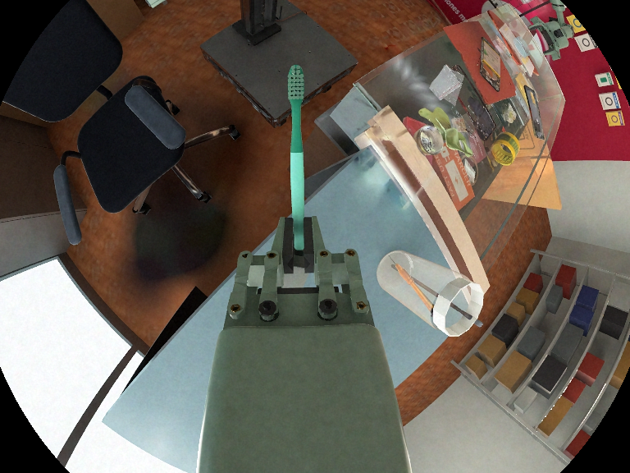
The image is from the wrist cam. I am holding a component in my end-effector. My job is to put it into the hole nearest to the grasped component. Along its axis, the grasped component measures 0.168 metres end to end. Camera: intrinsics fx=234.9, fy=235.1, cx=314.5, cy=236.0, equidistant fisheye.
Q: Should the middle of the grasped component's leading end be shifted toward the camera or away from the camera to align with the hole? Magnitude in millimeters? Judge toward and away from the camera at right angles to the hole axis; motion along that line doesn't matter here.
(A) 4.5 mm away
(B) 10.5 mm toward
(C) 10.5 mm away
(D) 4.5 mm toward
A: D
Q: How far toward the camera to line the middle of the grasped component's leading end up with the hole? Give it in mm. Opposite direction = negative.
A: 4.5
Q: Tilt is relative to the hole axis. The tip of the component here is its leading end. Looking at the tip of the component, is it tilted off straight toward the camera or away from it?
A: Away
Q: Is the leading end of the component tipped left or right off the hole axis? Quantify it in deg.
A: right, 17°
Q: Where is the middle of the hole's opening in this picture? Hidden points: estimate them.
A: (297,252)
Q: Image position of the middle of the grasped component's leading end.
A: (299,249)
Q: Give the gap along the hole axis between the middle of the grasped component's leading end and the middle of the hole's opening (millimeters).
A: 1.0 mm
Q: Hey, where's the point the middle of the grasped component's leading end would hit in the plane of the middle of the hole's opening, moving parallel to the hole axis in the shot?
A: (299,250)
